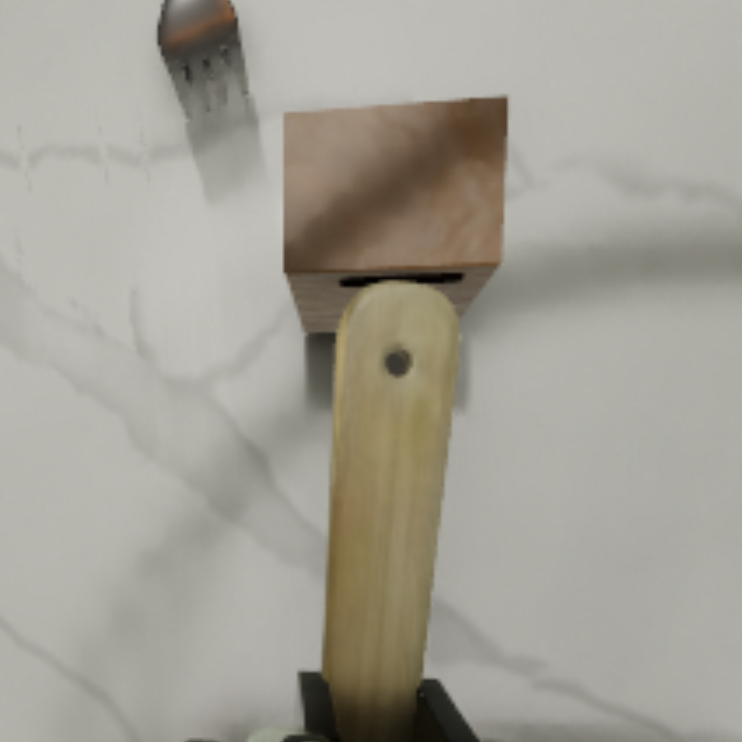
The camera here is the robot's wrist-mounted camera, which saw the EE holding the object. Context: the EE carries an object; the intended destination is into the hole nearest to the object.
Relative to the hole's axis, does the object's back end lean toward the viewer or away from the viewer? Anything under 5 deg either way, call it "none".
none

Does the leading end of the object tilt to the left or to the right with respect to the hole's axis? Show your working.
Leading end at (402, 283)
50 mm back along its center line: (383, 503)
If it were straight, that would be at (398, 504)
The difference has a component of 15.2 px to the left
At about 4.27 px/mm, that's 15.2 / 4.27 = 3.6 mm
Its back end leans asin(3.6 / 50) = 4° that way, so its leading end points to the right
Answer: right
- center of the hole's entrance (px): (400, 280)
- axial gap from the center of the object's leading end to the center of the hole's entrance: 3.9 mm
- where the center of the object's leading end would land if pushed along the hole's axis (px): (403, 265)
